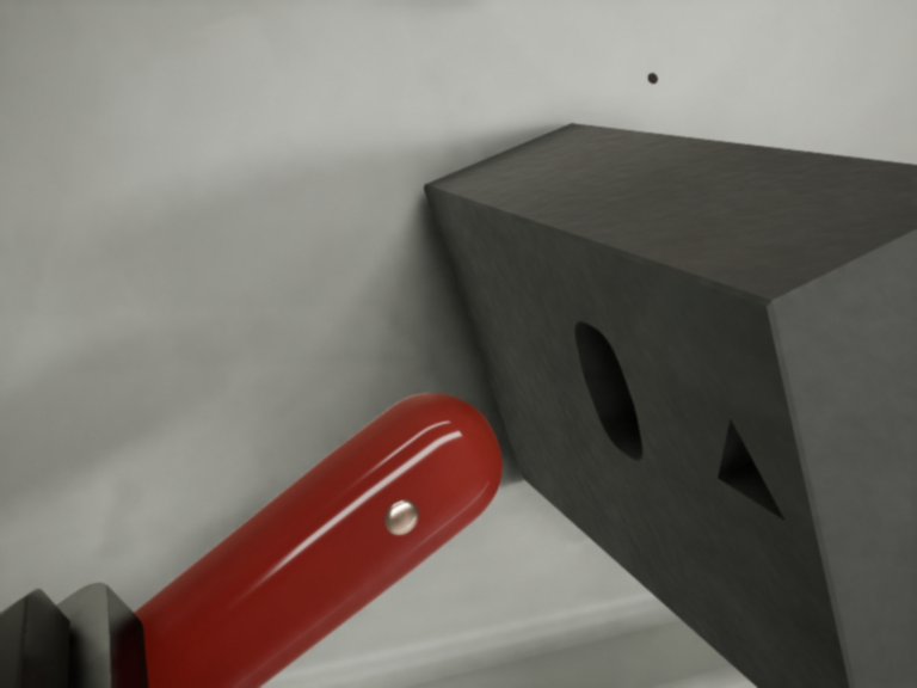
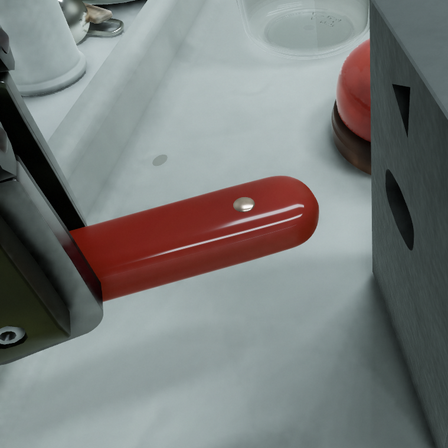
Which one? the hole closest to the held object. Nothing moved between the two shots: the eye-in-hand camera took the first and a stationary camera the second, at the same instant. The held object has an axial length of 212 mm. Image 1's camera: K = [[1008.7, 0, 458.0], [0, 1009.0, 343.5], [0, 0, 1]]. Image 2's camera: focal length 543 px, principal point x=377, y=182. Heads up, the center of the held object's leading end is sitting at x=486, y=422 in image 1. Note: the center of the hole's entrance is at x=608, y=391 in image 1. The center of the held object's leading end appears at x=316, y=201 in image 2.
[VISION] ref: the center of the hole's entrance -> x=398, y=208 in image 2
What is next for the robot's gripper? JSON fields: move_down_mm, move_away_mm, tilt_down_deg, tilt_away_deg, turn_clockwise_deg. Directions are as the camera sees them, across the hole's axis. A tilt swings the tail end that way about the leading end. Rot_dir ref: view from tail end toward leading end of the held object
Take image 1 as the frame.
{"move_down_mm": 3.5, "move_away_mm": 4.9, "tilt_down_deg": -12, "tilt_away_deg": 1, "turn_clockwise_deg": 0}
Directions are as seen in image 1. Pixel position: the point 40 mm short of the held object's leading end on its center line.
x=233, y=620
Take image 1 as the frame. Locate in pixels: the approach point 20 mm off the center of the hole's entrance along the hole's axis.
x=483, y=453
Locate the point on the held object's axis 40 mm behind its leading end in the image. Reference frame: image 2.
x=135, y=251
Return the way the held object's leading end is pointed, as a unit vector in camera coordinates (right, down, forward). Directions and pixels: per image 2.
[0.89, -0.24, 0.39]
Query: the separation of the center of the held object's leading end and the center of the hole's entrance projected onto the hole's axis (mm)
18.9 mm
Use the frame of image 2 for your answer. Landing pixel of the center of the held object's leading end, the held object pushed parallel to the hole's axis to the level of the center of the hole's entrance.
x=392, y=185
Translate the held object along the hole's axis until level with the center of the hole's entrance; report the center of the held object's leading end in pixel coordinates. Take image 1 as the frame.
x=607, y=363
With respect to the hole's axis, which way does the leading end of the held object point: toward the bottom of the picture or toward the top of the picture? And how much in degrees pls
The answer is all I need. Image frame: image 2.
Up, 3°
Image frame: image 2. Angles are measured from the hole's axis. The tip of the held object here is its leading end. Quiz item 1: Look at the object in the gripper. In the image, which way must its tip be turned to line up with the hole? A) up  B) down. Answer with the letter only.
B
